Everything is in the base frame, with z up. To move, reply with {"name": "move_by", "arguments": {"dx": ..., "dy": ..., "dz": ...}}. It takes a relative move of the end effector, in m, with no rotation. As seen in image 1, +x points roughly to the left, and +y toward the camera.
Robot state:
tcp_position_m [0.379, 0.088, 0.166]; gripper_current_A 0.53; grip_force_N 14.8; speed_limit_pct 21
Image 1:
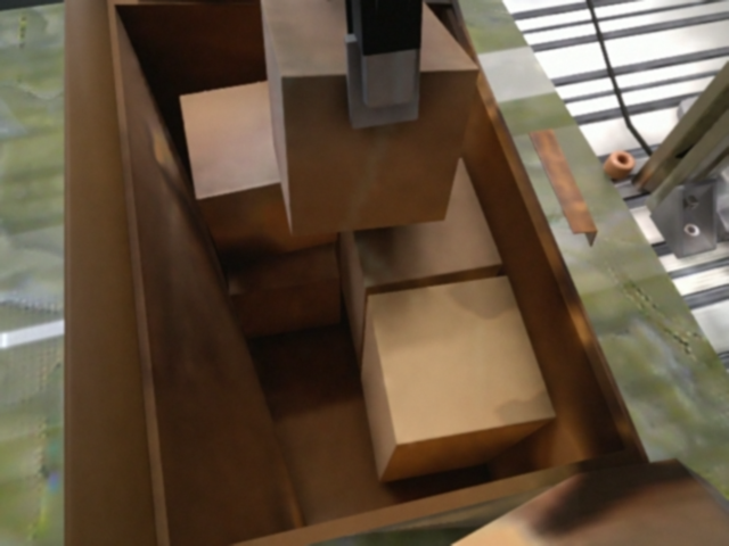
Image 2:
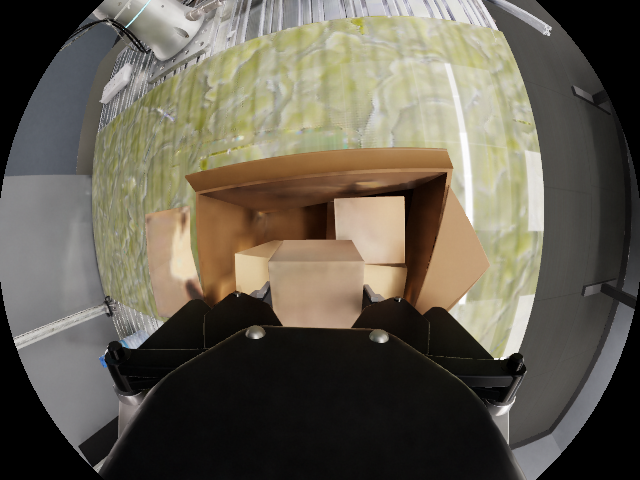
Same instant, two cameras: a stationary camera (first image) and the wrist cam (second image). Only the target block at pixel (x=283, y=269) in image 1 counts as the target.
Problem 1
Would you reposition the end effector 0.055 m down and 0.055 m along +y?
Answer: {"name": "move_by", "arguments": {"dx": 0.000, "dy": 0.055, "dz": -0.055}}

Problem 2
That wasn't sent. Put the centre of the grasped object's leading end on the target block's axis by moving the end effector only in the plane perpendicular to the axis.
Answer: {"name": "move_by", "arguments": {"dx": 0.034, "dy": 0.002, "dz": 0.000}}
